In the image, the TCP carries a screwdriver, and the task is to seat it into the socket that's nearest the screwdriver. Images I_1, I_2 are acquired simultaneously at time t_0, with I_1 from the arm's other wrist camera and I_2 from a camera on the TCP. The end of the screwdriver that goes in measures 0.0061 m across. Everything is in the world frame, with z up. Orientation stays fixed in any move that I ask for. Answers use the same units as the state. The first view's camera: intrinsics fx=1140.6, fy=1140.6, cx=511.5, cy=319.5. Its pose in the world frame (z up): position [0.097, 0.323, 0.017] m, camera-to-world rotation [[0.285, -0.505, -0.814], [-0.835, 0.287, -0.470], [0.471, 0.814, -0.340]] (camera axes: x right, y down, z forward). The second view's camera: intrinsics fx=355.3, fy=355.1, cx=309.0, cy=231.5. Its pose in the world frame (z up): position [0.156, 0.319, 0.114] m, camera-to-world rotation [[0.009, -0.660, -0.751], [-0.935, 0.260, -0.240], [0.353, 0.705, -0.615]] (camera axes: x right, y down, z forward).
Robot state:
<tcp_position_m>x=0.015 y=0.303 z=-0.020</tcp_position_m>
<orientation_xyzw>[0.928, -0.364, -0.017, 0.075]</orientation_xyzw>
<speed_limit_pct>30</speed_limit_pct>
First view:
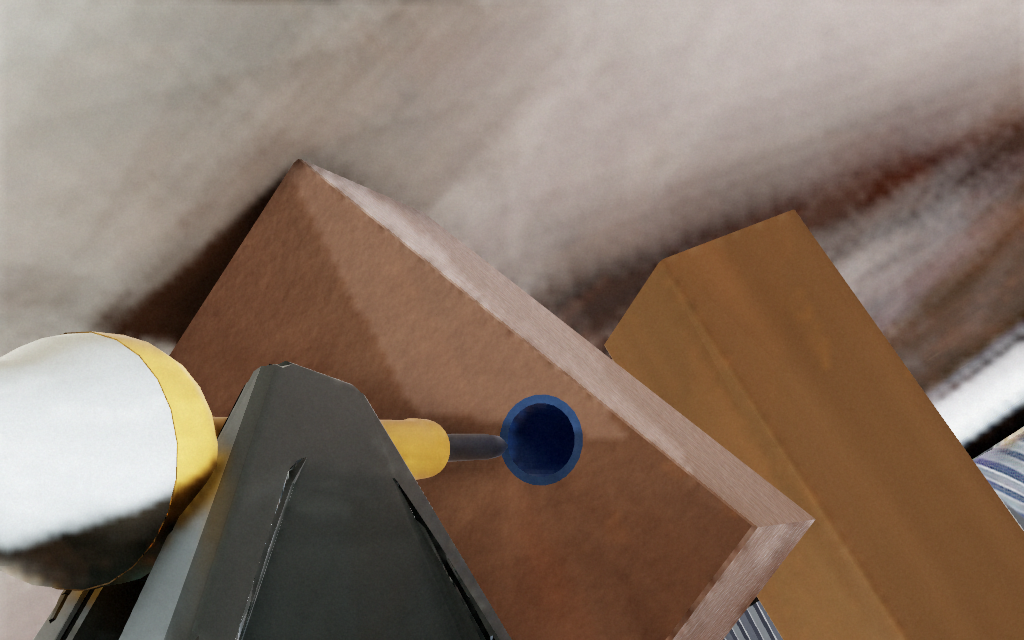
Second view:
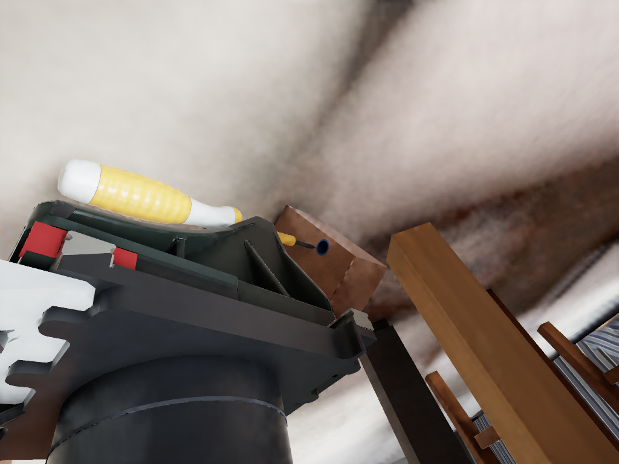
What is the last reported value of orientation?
[0.928, -0.364, -0.017, 0.075]
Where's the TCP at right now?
x=0.015 y=0.303 z=-0.020
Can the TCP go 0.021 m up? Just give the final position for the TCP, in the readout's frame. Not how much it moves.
x=0.015 y=0.303 z=0.001
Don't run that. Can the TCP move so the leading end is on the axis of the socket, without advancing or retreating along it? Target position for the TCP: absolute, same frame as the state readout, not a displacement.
x=0.017 y=0.301 z=-0.019
